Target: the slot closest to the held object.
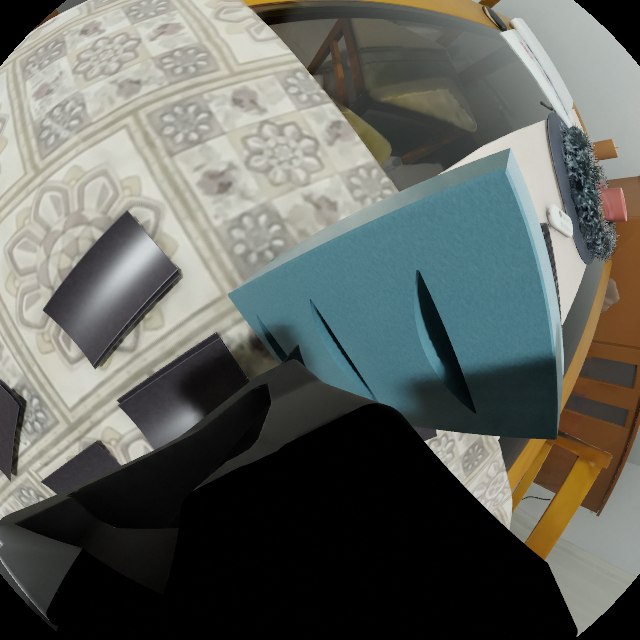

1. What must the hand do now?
Tilt the held object's back end 4.7° to the left and 7.5° further from the camera, pivoting on its leading end. Move the held object 6 mm to the left and 6 mm nearer to the camera. Then slide it straight in.

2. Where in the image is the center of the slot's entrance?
(340, 357)

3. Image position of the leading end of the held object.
(329, 396)

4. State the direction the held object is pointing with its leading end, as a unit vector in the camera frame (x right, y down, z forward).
[0.48, -0.58, 0.66]

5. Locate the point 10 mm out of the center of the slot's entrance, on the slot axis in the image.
(325, 376)

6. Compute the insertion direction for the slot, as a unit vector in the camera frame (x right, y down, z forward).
[0.58, -0.60, 0.54]

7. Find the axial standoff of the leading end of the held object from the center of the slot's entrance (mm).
13

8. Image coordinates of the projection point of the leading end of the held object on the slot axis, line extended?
(320, 382)

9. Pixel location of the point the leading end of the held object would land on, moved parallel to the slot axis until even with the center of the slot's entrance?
(348, 372)
